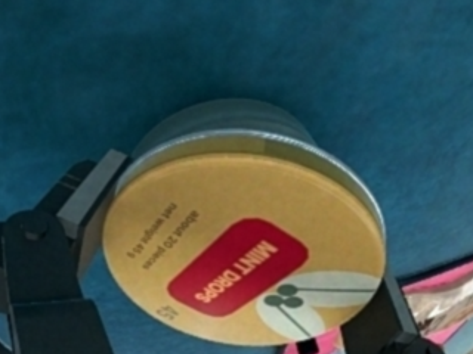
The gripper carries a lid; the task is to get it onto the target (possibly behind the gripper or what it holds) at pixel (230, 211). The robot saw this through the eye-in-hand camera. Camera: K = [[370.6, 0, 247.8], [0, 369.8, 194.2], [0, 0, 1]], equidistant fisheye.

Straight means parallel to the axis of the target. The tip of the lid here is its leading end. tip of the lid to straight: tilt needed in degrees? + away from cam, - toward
-9.9°

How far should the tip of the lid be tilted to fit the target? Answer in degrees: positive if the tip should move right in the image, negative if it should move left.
-18.2°

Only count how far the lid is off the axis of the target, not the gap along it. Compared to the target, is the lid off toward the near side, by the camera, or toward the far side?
Toward the near side, 11.6 mm.

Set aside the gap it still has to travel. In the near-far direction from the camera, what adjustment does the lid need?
Move it farther from the camera.
